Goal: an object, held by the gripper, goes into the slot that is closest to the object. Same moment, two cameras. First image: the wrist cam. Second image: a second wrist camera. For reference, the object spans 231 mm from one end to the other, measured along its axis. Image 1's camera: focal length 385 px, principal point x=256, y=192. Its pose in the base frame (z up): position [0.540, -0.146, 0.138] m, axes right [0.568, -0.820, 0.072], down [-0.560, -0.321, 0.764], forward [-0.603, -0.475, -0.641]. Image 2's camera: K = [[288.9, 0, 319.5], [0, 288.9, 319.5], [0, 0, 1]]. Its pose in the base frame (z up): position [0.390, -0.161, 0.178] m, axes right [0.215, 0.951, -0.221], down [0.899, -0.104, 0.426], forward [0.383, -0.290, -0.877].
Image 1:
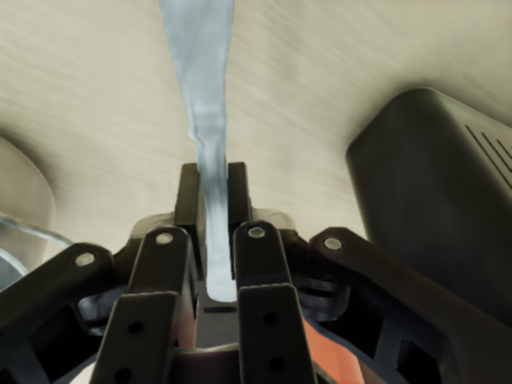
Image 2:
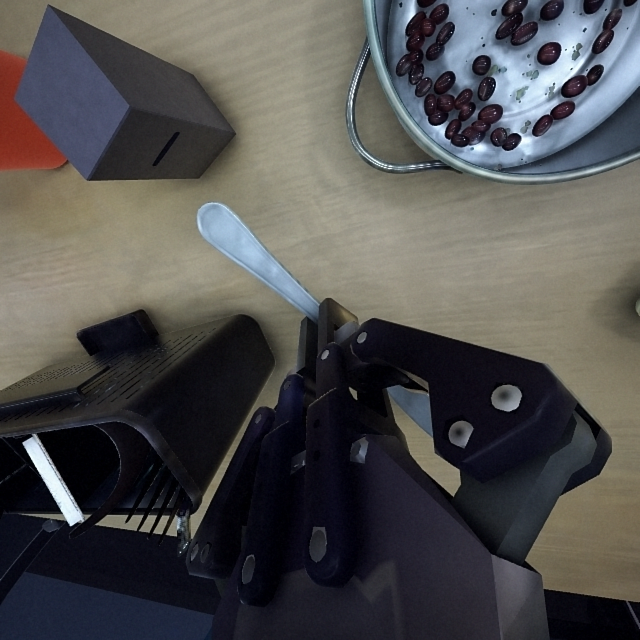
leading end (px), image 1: x=229, y=300
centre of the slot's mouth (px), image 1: x=221, y=309
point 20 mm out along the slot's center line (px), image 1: x=225, y=294
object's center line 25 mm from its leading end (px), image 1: x=226, y=273
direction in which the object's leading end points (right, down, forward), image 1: [0.01, 0.69, 0.73]
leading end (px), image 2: x=199, y=209
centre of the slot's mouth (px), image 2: x=165, y=149
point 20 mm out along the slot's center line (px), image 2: x=196, y=187
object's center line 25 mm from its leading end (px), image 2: x=243, y=247
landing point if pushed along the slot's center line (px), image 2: x=151, y=149
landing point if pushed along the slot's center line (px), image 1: x=224, y=322
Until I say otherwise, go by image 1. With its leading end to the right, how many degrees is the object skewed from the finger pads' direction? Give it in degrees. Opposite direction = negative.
1
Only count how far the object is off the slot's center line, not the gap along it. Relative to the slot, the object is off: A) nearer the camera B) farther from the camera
A
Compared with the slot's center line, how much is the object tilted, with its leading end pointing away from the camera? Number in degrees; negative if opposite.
-1
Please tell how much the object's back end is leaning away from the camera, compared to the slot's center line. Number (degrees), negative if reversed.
1
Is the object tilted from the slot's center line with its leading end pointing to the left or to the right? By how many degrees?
right, 10 deg
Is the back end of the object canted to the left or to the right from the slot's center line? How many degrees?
left, 10 deg
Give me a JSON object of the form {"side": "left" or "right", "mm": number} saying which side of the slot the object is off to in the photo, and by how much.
{"side": "right", "mm": 3.0}
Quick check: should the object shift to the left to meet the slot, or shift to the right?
It should shift to the left.
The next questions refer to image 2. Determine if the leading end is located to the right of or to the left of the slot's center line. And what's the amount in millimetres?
left, 4.8 mm
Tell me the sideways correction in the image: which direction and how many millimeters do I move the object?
Right, 4.8 mm
